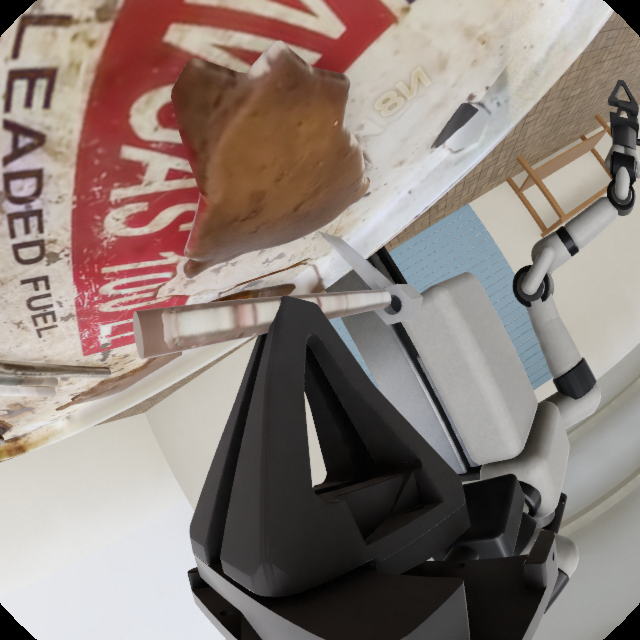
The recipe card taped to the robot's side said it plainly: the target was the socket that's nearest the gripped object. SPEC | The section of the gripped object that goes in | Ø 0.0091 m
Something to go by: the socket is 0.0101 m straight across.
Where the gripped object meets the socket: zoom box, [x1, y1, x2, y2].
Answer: [340, 260, 440, 360]
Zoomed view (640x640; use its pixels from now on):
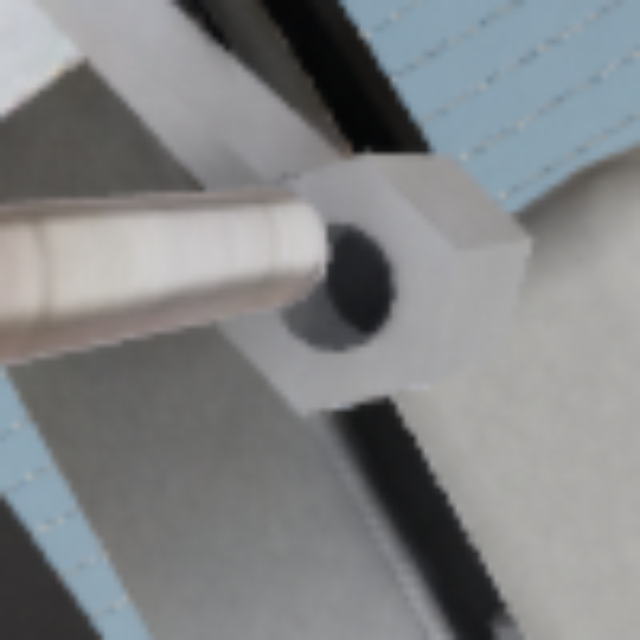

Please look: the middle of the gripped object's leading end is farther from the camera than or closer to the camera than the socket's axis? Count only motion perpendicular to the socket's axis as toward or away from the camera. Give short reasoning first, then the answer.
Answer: Leading end at (283, 246), socket at (332, 286)
Gap along the axis ≈ 4.5 mm
Pushed straight in, it lands at (301, 243)
Its miss has a component of 23.9 px farther from the camera
Scale that way ≈ 12.29 px/mm
Offset = 23.9 / 12.29 = 1.9 mm
Answer: Farther

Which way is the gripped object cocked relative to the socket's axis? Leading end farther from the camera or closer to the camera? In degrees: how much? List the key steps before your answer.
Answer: If it were straight, the gripped object would be seen about 19° from end-on
It's seen about 32° from end-on
Its back end leans 32 - 19 = 13° farther from the camera, so its leading end points closer to the camera
Answer: 13° closer
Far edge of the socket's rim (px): (271, 296)
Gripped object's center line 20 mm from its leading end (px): (126, 267)
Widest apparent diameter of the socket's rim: 131 px
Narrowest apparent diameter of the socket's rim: 121 px
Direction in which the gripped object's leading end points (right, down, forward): [0.69, -0.13, 0.71]
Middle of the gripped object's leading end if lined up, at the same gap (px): (315, 290)
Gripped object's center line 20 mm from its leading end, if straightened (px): (186, 258)
